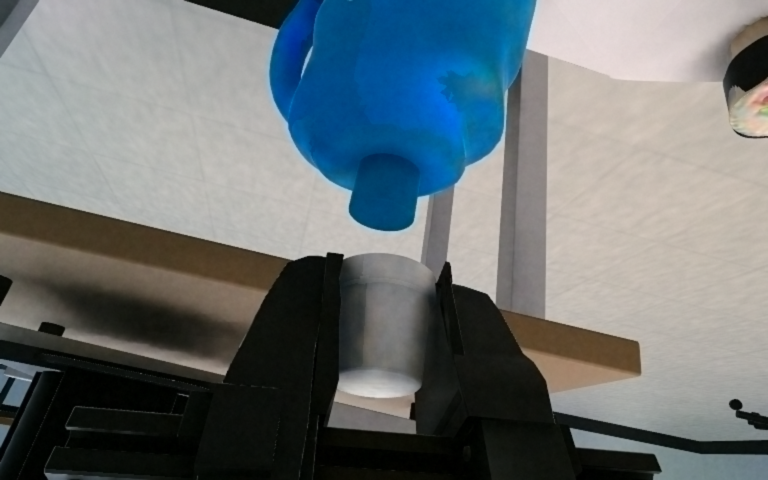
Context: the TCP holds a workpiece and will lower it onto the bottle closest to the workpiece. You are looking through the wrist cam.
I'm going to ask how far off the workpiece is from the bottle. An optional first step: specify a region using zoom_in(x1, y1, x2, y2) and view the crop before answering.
zoom_in(240, 130, 510, 400)
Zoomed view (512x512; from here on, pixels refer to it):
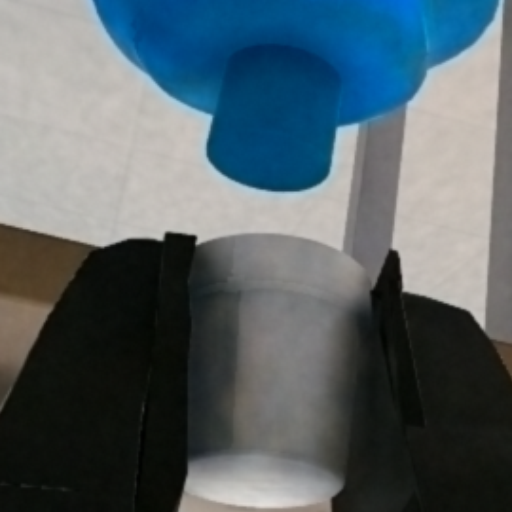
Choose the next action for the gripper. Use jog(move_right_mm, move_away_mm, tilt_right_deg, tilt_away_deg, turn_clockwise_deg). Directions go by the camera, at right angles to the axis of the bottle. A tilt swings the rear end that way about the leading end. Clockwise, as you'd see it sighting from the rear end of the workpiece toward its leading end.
jog(-2.8, -5.5, -5, 9, 0)
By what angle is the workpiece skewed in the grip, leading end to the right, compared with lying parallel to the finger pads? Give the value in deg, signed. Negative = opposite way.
1
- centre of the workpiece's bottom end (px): (269,286)
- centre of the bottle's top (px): (267,164)
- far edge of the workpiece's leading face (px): (261,331)
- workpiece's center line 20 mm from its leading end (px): (258,447)
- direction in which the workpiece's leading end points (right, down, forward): [0.05, -0.83, 0.56]
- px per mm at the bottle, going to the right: 8.2
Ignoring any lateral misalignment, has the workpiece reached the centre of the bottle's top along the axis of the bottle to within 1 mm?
no
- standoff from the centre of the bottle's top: 13.4 mm
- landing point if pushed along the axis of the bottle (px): (285,188)
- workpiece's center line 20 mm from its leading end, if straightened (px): (241,452)
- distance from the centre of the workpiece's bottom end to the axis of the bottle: 6.2 mm
